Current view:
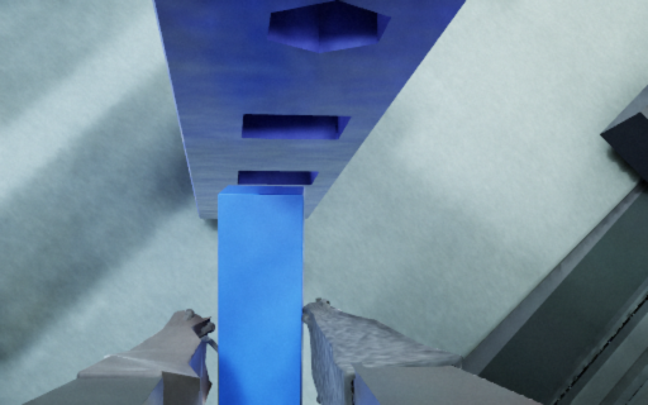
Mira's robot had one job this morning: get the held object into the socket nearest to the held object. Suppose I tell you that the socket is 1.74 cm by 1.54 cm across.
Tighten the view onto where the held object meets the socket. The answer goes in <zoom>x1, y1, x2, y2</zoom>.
<zoom>70, 5, 470, 405</zoom>
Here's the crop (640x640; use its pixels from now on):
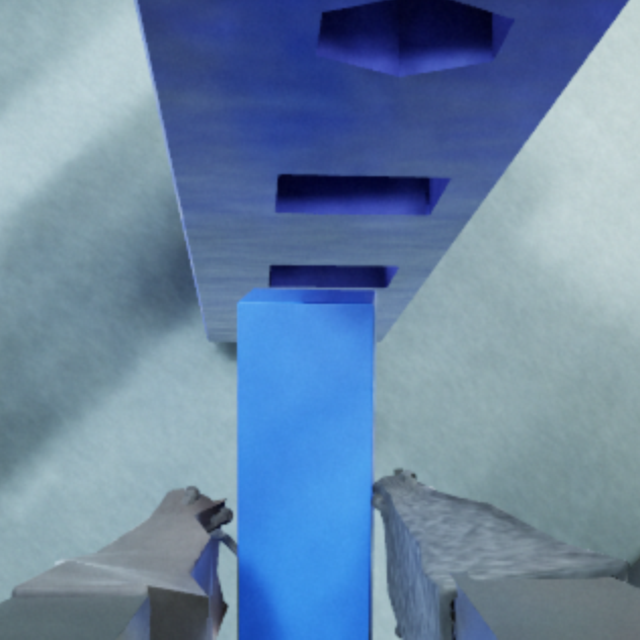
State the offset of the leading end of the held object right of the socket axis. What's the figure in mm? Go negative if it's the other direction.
-5.2
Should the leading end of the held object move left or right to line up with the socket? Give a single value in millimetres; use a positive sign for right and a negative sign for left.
5.2
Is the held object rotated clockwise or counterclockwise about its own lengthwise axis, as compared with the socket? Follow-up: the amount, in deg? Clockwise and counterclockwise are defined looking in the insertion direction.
7° counterclockwise
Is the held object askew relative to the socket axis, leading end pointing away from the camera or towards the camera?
towards
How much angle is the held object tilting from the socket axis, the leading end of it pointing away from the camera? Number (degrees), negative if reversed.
-17
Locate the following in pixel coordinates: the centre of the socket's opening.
(358, 196)
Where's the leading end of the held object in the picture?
(310, 295)
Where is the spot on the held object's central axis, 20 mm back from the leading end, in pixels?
(309, 478)
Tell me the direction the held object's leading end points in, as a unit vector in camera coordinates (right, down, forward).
[0.02, -0.99, -0.13]
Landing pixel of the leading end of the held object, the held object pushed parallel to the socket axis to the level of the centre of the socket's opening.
(309, 203)
